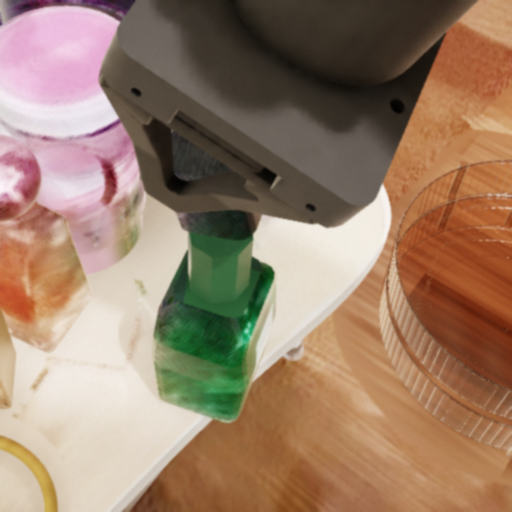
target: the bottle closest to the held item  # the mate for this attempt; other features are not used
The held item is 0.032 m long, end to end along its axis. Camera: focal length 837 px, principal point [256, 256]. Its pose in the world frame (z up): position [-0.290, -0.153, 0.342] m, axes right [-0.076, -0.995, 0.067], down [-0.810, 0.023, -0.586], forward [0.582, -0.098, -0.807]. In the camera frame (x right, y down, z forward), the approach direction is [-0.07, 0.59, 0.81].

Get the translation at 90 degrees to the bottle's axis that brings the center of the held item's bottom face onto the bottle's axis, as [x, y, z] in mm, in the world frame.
[-5.9, 1.9, 0.0]

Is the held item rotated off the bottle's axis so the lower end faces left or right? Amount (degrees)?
right, 12.9°

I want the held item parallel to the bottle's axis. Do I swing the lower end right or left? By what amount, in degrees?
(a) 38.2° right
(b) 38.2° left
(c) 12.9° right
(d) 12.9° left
d

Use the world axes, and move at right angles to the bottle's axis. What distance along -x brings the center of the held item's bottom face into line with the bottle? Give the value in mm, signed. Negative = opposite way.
5.9

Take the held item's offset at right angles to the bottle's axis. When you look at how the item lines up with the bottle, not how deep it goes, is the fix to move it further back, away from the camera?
No

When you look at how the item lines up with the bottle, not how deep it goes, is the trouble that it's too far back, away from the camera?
Yes

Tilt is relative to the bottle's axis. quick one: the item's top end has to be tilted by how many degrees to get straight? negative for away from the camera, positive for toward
-2.4°

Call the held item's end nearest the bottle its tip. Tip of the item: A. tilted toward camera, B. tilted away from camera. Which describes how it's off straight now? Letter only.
B

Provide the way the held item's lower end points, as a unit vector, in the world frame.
[0.02, -0.23, -0.97]

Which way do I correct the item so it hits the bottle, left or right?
left

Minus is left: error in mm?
1.3 mm

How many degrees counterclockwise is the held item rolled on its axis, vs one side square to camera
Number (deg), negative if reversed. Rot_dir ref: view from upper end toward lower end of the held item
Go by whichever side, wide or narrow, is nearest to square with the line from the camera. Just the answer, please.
-32.7

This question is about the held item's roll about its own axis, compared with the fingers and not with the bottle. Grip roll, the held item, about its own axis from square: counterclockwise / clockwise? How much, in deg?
counterclockwise, 4.7°

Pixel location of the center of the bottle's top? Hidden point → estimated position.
[220, 231]

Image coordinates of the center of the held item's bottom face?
[226, 201]

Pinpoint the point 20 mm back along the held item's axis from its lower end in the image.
[214, 165]

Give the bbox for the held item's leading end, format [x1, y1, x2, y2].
[173, 163, 277, 243]

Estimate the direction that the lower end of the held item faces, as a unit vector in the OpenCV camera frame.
[0.16, 0.55, 0.82]

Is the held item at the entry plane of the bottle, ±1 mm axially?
no

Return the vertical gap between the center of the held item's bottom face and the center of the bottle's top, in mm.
9.4 mm

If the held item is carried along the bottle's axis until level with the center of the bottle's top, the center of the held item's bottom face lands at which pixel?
[225, 218]

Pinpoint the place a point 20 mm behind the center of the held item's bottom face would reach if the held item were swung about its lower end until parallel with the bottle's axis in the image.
[228, 163]
